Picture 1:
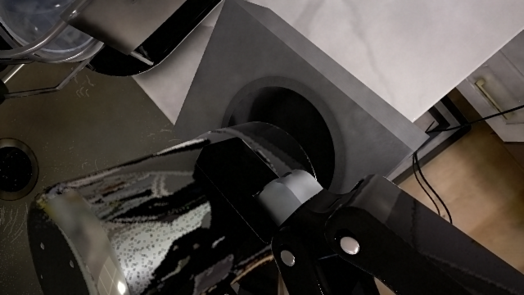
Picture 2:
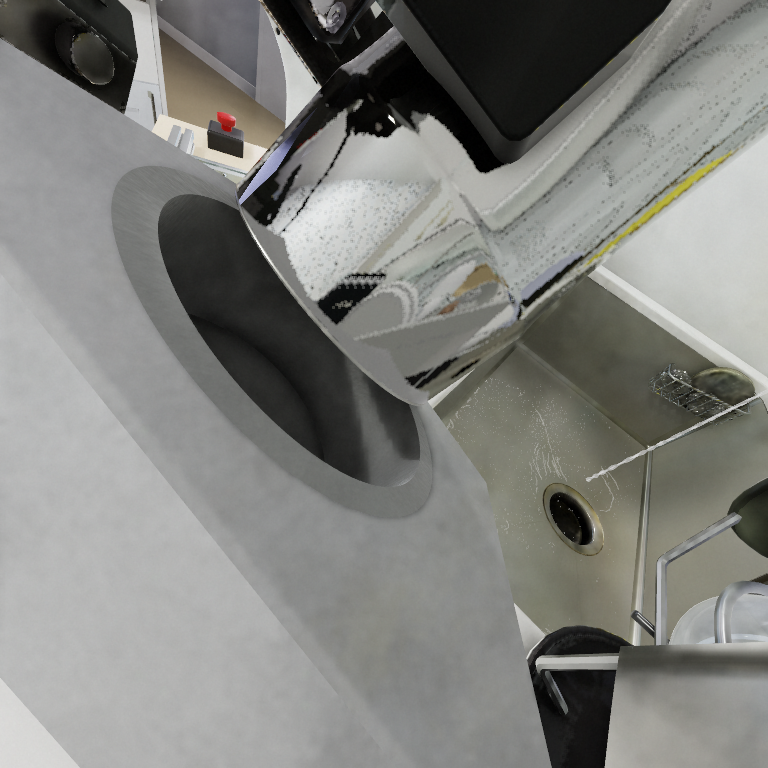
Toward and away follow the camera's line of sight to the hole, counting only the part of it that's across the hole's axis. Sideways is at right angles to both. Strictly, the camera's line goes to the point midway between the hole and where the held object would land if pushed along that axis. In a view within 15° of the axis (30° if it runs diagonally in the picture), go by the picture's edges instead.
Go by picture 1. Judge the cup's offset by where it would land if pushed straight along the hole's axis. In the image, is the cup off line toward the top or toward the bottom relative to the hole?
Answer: Toward the bottom
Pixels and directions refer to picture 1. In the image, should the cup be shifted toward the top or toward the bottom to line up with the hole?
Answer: Toward the top
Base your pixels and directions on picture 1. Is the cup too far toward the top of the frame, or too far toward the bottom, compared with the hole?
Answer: Too far toward the bottom
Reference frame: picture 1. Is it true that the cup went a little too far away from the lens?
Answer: Yes
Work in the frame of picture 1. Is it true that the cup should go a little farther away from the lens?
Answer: No
